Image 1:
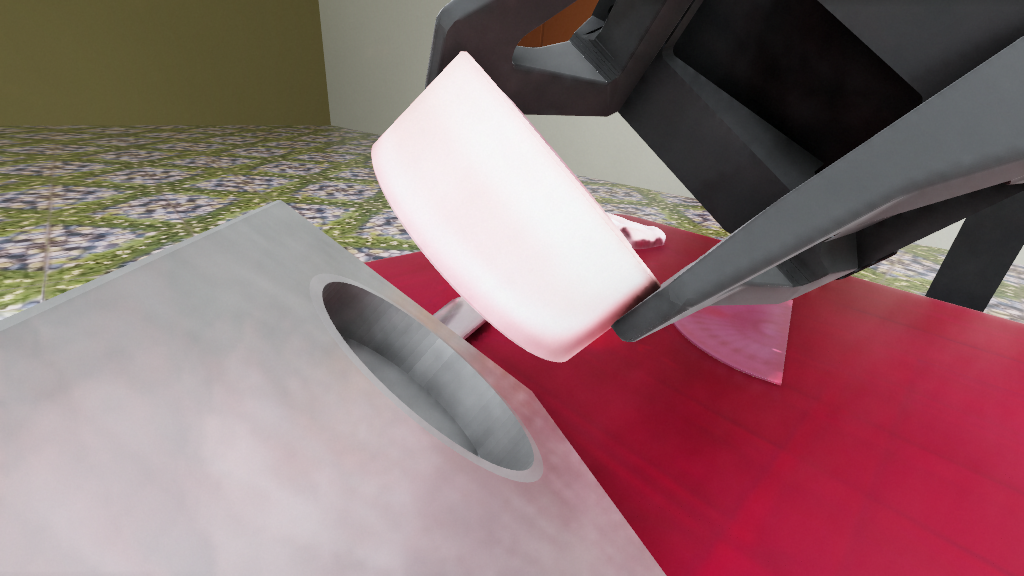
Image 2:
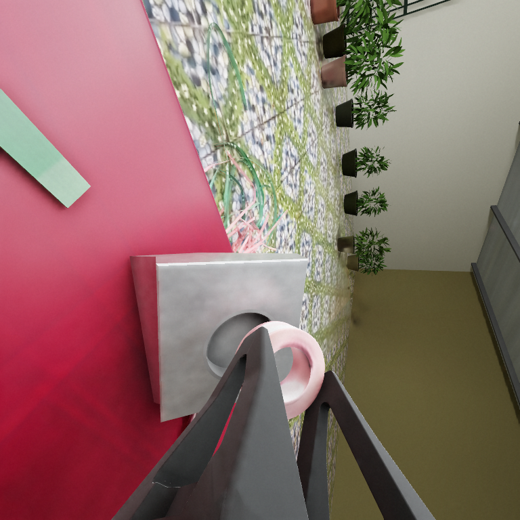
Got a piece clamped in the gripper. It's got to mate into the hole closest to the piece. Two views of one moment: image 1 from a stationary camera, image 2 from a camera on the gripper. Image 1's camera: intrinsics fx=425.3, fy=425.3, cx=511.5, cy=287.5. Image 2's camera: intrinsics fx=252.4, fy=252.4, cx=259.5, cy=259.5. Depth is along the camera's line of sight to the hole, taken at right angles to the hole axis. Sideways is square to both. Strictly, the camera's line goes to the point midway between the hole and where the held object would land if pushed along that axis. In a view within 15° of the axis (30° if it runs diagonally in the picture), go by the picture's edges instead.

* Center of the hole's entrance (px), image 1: (435, 368)
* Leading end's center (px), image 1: (481, 250)
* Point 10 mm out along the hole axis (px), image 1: (473, 325)
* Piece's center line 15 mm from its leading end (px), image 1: (552, 187)
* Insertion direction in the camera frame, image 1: [-0.66, 0.75, -0.01]
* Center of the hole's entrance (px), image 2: (244, 346)
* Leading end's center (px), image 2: (272, 361)
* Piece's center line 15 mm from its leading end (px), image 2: (284, 371)
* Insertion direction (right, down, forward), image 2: [-0.38, -0.26, 0.89]
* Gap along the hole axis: 20.8 mm
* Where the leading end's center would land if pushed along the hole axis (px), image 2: (257, 340)
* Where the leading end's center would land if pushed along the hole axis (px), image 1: (396, 346)
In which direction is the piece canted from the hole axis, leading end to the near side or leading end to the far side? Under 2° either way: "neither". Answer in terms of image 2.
Far side
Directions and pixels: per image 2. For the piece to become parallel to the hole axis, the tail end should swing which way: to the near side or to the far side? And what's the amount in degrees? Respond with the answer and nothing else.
Far side, 15°
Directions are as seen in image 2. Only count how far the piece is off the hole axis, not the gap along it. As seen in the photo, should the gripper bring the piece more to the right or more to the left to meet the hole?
It should bring it more to the left.
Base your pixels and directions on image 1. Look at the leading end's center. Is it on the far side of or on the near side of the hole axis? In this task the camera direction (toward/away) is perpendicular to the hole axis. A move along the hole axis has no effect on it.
Near side
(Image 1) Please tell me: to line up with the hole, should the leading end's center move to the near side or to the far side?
Far side
